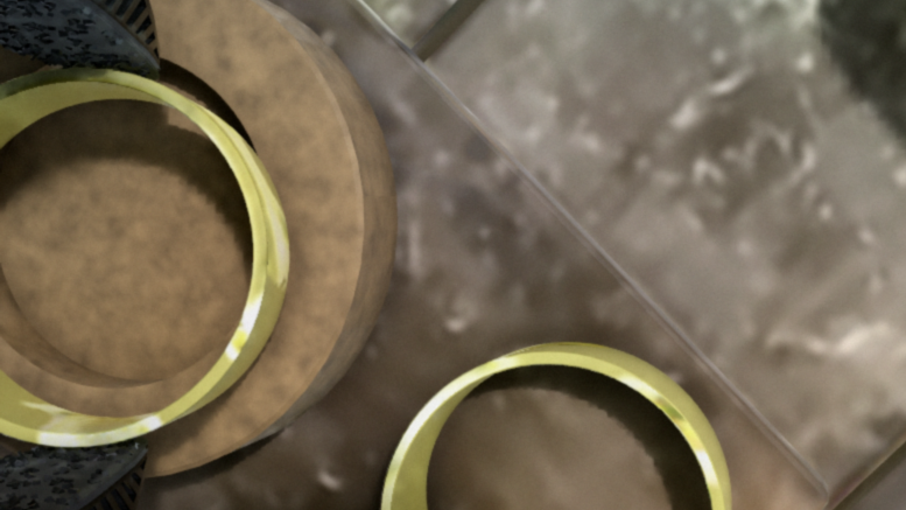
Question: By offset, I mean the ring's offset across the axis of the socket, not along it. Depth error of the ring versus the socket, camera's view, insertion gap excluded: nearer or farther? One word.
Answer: nearer

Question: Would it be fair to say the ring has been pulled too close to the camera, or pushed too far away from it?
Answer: pulled

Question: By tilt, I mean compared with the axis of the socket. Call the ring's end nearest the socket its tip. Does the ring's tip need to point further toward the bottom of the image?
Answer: No

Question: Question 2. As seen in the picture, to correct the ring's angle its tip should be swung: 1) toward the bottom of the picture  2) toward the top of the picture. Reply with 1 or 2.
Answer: 2

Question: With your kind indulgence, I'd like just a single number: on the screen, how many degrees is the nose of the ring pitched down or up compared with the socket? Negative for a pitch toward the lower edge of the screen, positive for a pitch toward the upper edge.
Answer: -2°

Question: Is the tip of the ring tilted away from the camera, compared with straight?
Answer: Yes

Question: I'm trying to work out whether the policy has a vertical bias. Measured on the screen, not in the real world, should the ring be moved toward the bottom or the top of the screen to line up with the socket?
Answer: Top
